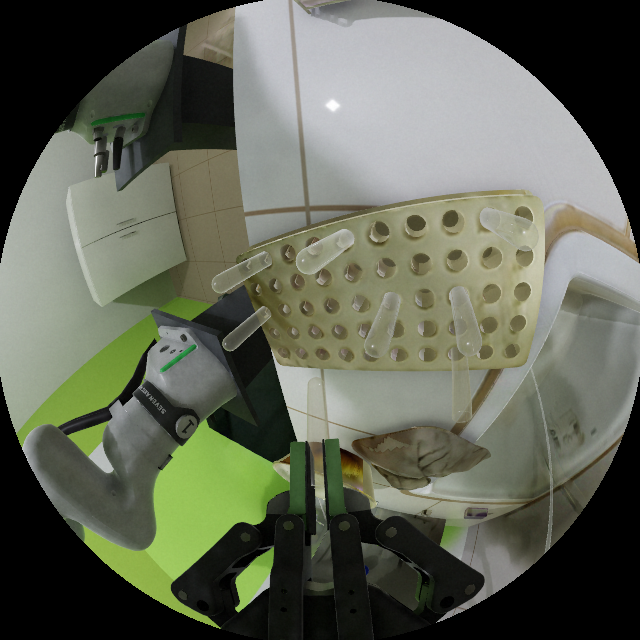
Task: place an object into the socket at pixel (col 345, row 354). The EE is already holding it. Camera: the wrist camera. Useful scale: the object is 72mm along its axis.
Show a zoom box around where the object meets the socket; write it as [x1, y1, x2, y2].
[230, 330, 390, 490]
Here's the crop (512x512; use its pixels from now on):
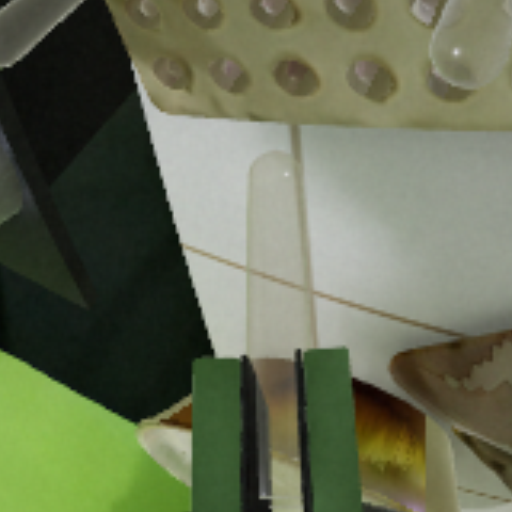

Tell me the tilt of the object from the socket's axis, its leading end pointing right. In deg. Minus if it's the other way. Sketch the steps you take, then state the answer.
Leading end at (274, 156)
50 mm back along its center line: (279, 381)
If it were straight, that would be at (151, 348)
The difference has a component of 125.7 px right
At about 5.88 px/mm, that's 125.7 / 5.88 = 21.4 mm
Its back end leans asin(21.4 / 50) = 25° that way, so its leading end points left
=> -25

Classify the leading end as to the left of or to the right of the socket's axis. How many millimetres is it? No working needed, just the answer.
9.9 mm left
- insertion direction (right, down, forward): [0.41, -0.51, 0.75]
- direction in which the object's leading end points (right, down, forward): [-0.03, -0.60, 0.80]
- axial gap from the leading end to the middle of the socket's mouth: 35.6 mm
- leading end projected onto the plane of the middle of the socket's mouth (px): (336, 55)
